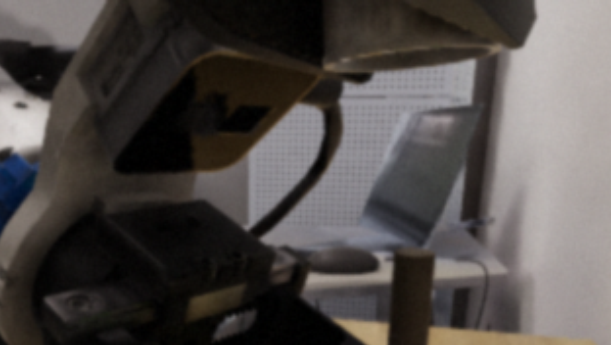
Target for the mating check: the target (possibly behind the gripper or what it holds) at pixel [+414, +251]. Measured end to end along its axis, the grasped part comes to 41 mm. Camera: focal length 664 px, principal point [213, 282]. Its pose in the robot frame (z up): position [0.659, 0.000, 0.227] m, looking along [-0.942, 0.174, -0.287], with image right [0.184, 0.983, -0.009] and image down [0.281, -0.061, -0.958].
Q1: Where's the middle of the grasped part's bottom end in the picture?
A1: [408, 60]

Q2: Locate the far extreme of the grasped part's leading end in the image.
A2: [409, 69]

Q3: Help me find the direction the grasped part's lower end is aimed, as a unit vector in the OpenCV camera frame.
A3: [0.07, 0.98, 0.18]

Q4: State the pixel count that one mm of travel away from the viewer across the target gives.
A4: 1.4

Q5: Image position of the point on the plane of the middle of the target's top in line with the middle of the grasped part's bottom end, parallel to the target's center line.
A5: [395, 246]

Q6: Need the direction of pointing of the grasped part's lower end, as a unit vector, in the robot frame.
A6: [0.12, 0.04, -0.99]

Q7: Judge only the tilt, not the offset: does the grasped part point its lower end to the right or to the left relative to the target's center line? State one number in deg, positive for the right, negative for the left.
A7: 5

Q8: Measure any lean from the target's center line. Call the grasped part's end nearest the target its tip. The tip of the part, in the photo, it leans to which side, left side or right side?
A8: right

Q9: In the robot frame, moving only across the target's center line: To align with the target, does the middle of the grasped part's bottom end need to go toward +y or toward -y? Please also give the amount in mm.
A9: +y, 1.5 mm

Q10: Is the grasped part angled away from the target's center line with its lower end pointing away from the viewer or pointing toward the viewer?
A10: Toward

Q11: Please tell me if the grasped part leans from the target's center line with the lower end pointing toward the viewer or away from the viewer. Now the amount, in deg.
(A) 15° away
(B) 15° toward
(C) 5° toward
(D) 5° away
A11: C

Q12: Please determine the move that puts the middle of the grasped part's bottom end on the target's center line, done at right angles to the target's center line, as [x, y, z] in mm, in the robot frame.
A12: [4.2, 1.5, 0.0]

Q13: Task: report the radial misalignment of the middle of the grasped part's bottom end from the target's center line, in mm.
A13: 4.4 mm
